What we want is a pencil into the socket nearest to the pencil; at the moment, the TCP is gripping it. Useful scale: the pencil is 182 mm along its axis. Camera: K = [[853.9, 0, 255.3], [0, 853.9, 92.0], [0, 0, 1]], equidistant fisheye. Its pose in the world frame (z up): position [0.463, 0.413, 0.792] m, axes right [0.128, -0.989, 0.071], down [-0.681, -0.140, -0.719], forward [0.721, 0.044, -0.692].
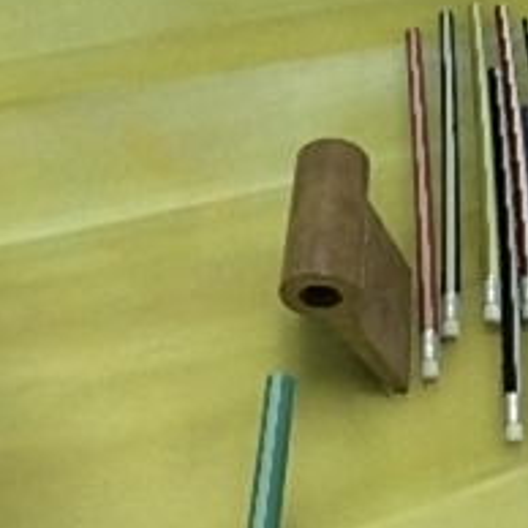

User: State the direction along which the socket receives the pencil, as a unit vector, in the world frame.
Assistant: [1.00, 0.00, 0.00]
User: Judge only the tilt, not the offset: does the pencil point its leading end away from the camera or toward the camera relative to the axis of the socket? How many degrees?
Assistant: away, 2.9 deg
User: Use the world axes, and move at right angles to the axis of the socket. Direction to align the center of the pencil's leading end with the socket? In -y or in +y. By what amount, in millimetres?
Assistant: -y, 8 mm
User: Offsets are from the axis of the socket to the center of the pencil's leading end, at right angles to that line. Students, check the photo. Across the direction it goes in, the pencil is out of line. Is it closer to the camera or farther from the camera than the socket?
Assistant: Closer
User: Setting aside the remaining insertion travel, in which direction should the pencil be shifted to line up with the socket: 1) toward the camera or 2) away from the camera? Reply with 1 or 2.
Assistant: 2
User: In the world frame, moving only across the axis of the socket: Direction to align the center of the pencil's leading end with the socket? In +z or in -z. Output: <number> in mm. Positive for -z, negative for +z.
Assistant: 8
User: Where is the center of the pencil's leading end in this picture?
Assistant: [281, 380]
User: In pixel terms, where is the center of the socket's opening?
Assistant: [320, 297]
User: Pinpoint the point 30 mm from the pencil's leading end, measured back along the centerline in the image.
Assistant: [268, 488]
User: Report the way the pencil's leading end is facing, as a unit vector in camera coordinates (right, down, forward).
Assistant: [0.11, -0.64, 0.76]
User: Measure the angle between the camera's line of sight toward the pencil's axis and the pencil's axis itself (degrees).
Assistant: 59.8 deg
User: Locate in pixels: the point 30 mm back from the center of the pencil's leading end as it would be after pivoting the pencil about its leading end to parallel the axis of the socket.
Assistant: [266, 490]
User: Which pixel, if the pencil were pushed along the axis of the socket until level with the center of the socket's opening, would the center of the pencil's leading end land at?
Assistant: [294, 277]
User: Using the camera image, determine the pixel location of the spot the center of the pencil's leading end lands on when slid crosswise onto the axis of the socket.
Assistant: [309, 398]
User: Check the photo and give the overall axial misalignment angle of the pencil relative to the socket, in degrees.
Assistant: 3.0 deg
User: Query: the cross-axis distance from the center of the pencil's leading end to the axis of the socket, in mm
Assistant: 12 mm
